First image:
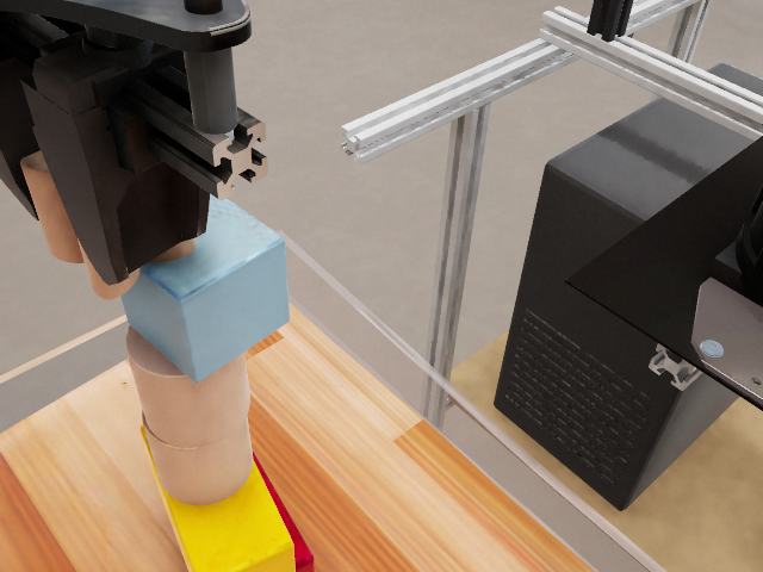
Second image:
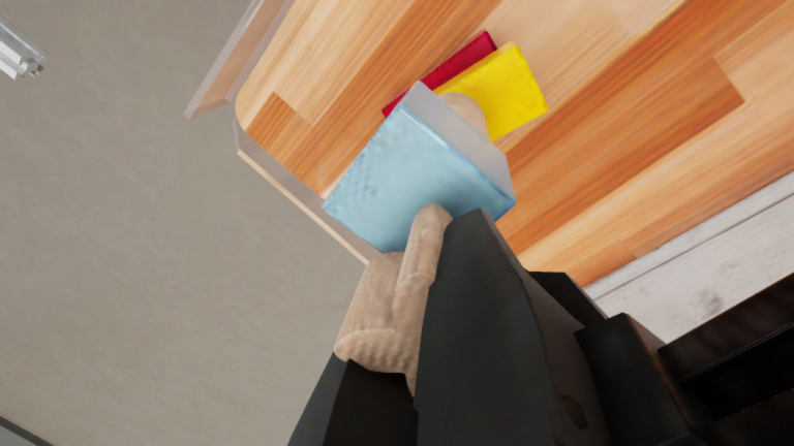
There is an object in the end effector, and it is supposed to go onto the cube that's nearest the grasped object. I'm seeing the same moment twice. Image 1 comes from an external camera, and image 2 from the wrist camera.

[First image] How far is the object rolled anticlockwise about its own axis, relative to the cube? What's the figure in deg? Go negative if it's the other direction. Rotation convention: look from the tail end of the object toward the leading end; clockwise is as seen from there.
2
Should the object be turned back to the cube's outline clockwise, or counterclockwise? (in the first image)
clockwise
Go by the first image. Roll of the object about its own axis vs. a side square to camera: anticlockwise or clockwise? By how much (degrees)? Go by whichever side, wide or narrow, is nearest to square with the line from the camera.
anticlockwise, 27°
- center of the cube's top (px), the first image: (195, 237)
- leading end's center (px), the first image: (123, 247)
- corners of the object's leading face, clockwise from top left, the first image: (41, 248), (136, 198), (203, 245), (107, 304)
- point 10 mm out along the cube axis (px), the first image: (189, 204)
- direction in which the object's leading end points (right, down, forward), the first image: [-0.05, 0.71, 0.70]
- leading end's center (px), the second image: (438, 269)
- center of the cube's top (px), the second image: (413, 206)
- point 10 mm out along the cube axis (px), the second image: (406, 230)
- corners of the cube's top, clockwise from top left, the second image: (398, 101), (520, 204), (424, 287), (317, 208)
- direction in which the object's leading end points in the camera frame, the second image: [0.16, -0.47, 0.87]
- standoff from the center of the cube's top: 0.6 mm
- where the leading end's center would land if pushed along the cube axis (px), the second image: (438, 267)
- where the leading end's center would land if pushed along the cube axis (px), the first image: (123, 249)
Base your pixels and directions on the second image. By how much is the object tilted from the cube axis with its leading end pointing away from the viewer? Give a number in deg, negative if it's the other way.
1
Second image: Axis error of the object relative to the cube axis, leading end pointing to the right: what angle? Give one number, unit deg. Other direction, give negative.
0
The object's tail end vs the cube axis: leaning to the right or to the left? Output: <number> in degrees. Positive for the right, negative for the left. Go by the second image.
0
